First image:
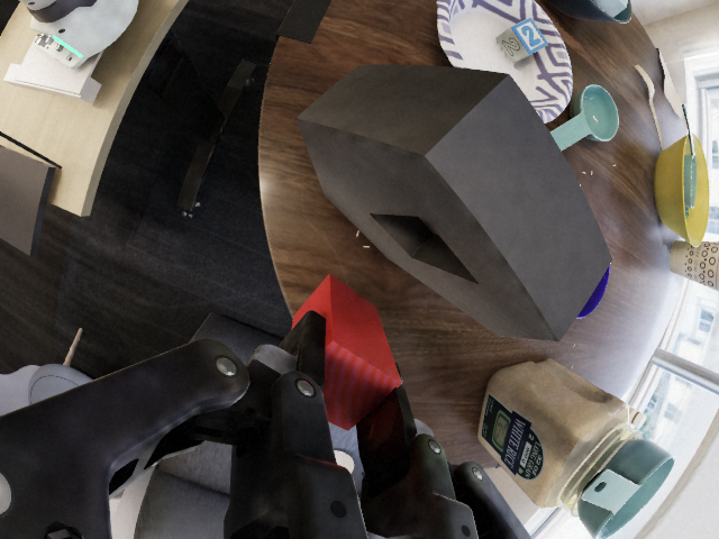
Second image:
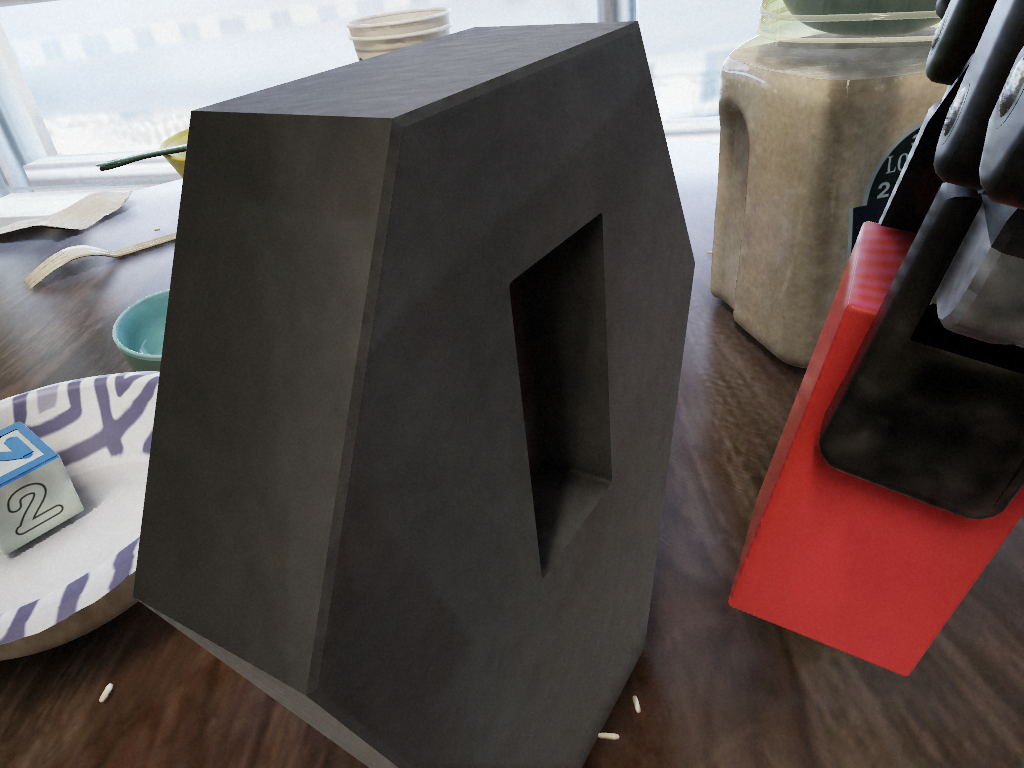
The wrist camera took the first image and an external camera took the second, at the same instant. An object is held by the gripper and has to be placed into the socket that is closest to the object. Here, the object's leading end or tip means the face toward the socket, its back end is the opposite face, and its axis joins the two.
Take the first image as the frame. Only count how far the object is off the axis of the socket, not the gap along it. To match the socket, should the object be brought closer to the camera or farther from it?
Farther
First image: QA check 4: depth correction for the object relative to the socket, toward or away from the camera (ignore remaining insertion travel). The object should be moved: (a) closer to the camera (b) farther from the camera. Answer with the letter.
b
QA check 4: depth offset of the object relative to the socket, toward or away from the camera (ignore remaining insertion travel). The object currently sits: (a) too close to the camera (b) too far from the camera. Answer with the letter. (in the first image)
a
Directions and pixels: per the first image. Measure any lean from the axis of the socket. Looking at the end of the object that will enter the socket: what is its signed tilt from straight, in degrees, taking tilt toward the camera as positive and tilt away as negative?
12°
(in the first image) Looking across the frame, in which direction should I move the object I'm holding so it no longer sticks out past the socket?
To the left.
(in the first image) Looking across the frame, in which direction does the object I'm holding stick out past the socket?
To the right.
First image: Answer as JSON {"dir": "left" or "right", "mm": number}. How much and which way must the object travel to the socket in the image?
{"dir": "left", "mm": 4.9}
